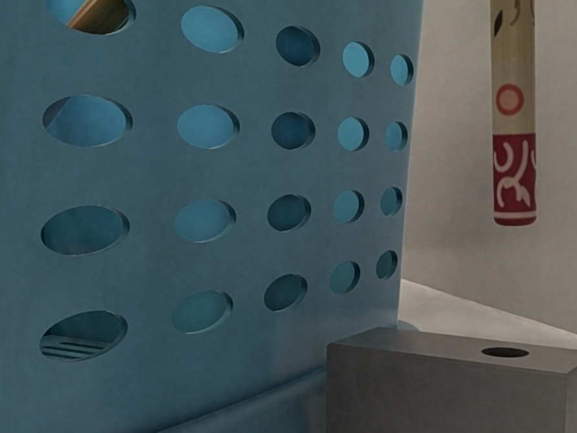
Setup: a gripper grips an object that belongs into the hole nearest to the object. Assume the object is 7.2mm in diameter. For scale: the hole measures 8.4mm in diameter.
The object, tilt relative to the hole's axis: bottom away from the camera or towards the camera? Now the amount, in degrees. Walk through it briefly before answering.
Bottom at [515, 224]
30 mm back along its center line: [512, 45]
If it were straight, that would be at [522, 46]
The difference has a component of 1.0 px towards the camera
At about 0.68 px/mm, that's 1.0 / 0.68 = 1.5 mm
Its top leans asin(1.5 / 30) = 3° that way, so its bottom points away from the camera
Final answer: 3 degrees away

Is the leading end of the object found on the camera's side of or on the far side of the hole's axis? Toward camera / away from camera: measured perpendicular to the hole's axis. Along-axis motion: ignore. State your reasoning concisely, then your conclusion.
Bottom at [515, 224], hole at [505, 352]
Gap along the axis ≈ 22.9 mm
Pushed straight in, it lands at [510, 354]
Its miss has a component of 2.0 px towards the camera
Scale that way ≈ 1.2 px/mm
Offset = 2.0 / 1.2 = 1.7 mm
Final answer: camera's side

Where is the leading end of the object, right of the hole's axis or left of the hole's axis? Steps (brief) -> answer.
Bottom at [515, 224], hole at [505, 352]
Gap along the axis ≈ 22.9 mm
Pushed straight in, it lands at [510, 354]
Its miss has a component of 5.4 px right
Scale that way ≈ 5.72 px/mm
Offset = 5.4 / 5.72 = 0.9 mm
Final answer: right

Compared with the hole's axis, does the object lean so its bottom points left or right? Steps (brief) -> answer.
Bottom at [515, 224]
30 mm back along its center line: [512, 45]
If it were straight, that would be at [522, 46]
The difference has a component of 9.2 px left
At about 6.06 px/mm, that's 9.2 / 6.06 = 1.5 mm
Its top leans asin(1.5 / 30) = 3° that way, so its bottom points right
Final answer: right

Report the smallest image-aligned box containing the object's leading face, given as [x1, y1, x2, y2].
[494, 222, 536, 227]

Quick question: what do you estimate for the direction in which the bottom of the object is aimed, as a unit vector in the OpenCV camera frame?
[0.04, 0.98, 0.18]

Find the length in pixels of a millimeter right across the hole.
5.7

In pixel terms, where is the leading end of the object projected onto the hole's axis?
[509, 223]
